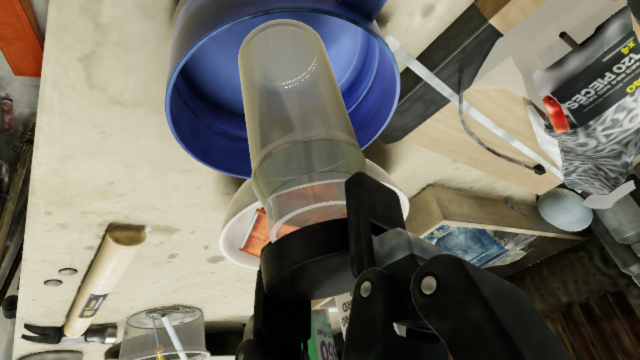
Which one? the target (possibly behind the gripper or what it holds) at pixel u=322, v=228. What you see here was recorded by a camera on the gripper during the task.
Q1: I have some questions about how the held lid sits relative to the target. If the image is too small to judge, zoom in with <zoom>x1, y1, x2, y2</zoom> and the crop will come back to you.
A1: <zoom>210, 170, 400, 360</zoom>
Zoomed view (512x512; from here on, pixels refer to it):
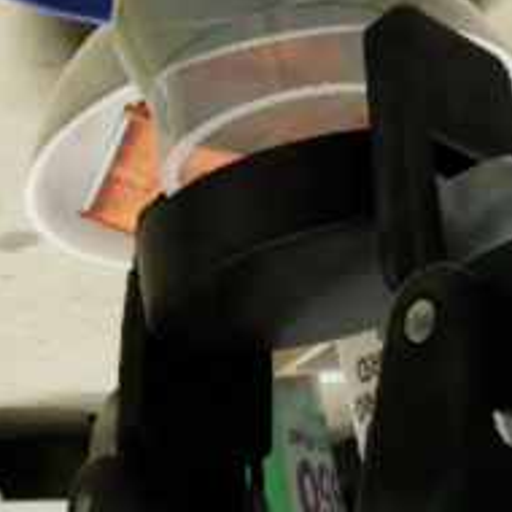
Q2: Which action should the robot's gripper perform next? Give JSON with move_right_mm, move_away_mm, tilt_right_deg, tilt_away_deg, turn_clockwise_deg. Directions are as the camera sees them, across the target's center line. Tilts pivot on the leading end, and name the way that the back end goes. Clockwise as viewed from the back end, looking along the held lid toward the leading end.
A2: {"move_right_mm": 0.0, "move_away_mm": -1.8, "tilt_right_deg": 0, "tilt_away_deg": -1, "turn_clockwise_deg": 0}
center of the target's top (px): (302, 158)
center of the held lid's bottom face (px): (315, 214)
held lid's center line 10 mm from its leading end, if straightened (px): (331, 282)
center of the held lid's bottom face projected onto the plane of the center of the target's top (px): (303, 163)
